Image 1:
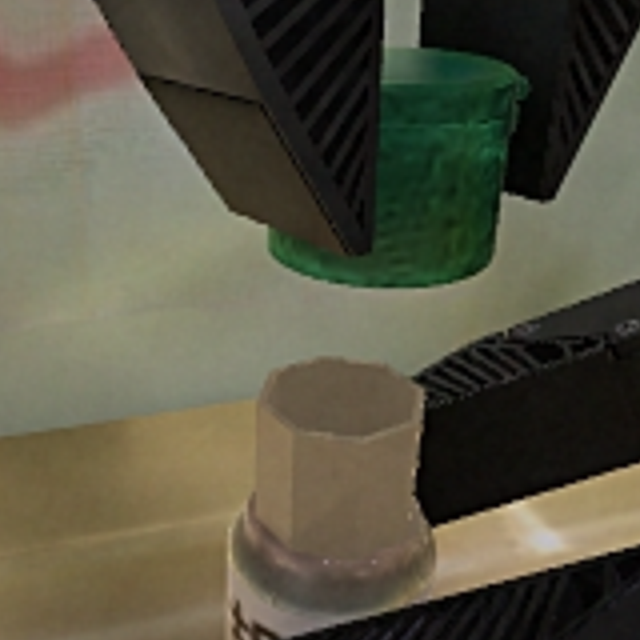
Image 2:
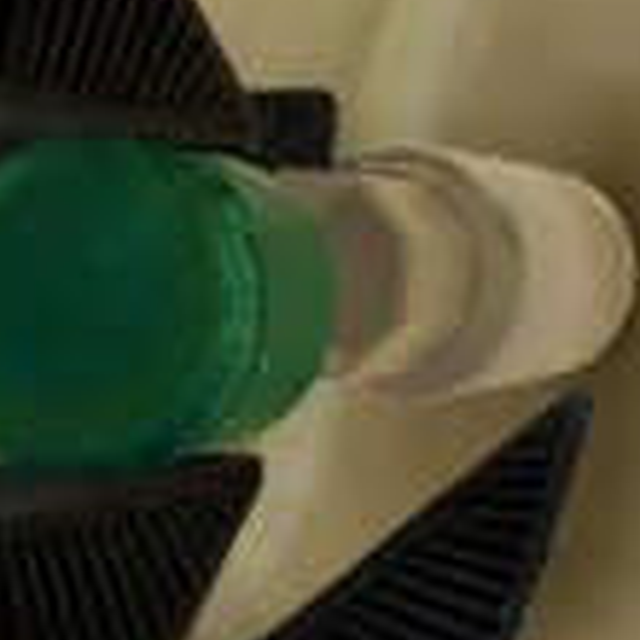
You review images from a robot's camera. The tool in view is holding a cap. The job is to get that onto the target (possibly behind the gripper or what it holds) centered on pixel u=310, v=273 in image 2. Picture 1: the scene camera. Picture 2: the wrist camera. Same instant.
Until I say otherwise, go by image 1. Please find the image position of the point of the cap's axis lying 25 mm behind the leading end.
(390, 71)
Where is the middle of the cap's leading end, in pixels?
(379, 247)
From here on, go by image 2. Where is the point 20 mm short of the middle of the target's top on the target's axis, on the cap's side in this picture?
(238, 273)
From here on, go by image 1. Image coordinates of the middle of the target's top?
(343, 395)
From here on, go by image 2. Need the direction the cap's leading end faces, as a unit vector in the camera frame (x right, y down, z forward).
[0.13, 0.02, 0.99]
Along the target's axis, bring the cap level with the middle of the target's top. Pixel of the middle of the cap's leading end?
(293, 299)
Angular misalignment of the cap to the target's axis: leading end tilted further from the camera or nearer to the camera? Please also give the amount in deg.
further, 1°
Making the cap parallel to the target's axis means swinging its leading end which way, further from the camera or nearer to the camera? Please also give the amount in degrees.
nearer, 1°
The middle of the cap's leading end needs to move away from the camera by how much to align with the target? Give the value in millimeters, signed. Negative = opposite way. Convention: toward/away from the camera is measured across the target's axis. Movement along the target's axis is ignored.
-2
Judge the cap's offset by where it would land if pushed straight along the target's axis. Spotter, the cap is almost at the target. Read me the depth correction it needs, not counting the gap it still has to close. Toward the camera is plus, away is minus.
+2 mm
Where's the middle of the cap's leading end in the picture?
(197, 302)
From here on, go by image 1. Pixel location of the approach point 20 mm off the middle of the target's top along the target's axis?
(350, 281)
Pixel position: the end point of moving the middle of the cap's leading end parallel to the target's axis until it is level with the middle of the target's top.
(367, 396)
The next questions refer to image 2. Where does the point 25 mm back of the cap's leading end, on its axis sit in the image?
(82, 306)
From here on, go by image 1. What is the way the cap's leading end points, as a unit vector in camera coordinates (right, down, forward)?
[-0.02, 0.88, 0.47]
